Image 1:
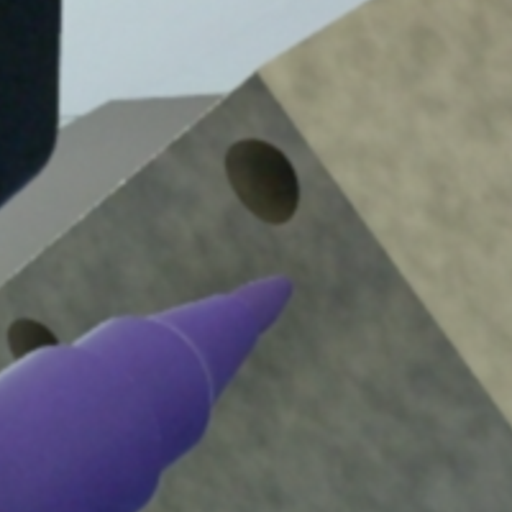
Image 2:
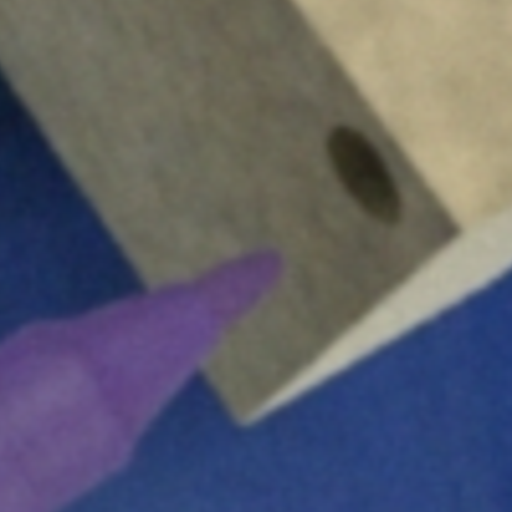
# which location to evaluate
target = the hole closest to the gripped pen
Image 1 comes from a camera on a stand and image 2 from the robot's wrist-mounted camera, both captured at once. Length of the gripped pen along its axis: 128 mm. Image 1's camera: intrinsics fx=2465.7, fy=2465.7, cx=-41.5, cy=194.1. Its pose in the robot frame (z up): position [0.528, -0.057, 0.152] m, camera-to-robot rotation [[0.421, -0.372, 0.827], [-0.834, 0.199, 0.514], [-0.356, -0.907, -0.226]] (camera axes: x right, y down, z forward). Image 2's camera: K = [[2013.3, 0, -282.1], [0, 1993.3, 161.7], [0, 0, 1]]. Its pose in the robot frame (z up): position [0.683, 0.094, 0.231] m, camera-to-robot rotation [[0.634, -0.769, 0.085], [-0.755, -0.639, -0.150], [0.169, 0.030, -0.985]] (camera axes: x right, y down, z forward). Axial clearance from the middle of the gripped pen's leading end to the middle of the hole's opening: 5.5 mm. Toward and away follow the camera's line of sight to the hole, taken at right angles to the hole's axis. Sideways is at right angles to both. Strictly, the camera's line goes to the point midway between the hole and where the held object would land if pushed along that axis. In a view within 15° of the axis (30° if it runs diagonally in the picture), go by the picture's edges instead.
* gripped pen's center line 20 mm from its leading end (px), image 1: (148, 384)
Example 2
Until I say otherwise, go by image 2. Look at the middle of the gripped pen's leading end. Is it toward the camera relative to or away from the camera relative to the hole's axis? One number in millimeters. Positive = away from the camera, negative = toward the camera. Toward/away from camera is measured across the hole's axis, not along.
+8.7
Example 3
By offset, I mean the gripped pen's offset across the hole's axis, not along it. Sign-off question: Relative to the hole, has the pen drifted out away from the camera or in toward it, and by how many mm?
Out away from the camera, 8.7 mm
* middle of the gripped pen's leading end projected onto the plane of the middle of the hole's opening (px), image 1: (326, 255)
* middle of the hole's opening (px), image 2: (363, 175)
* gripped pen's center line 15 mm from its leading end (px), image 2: (125, 358)
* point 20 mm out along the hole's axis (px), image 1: (116, 277)
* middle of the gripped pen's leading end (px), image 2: (281, 255)
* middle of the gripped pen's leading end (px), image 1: (288, 282)
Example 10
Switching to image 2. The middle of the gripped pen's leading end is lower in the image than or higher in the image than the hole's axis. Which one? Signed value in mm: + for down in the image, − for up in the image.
+2.1
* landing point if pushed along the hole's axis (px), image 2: (340, 221)
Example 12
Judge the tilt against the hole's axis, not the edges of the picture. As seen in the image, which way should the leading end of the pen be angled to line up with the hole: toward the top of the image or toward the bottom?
bottom
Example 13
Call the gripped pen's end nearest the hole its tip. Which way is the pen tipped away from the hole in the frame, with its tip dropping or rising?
rising
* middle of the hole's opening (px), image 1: (262, 180)
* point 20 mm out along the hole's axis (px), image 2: (136, 305)
